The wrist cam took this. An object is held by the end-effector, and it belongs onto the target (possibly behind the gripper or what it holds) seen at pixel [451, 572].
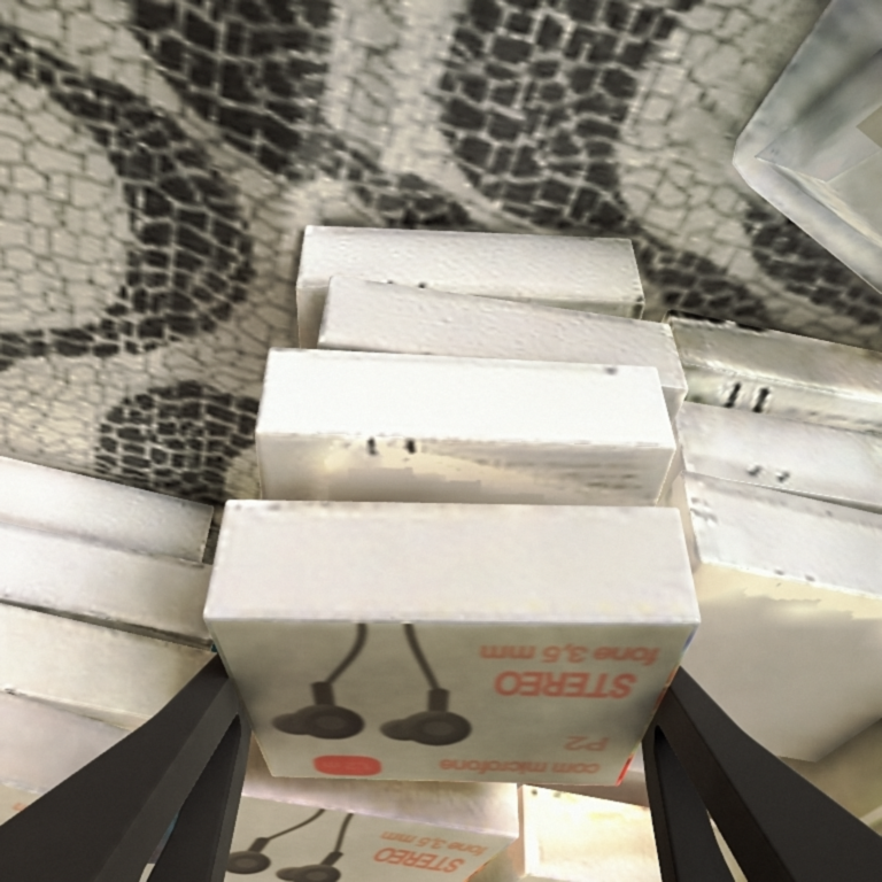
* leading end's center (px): (448, 607)
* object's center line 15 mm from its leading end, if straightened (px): (448, 675)
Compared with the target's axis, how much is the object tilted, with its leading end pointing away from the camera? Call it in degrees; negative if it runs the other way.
-6
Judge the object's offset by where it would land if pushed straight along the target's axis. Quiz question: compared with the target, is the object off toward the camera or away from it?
Toward it
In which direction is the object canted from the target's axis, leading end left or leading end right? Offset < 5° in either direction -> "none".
none
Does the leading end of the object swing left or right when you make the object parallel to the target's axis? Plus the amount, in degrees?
1° left
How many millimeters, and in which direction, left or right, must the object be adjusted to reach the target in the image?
0.6 mm, right
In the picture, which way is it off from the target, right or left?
left
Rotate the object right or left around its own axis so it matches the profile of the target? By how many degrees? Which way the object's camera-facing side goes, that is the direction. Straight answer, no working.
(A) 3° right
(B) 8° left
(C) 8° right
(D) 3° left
A
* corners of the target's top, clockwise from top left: (253, 432), (676, 452), (595, 675), (281, 663)
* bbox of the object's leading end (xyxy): [223, 493, 679, 689]
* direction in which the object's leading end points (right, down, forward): [0.02, -0.78, 0.62]
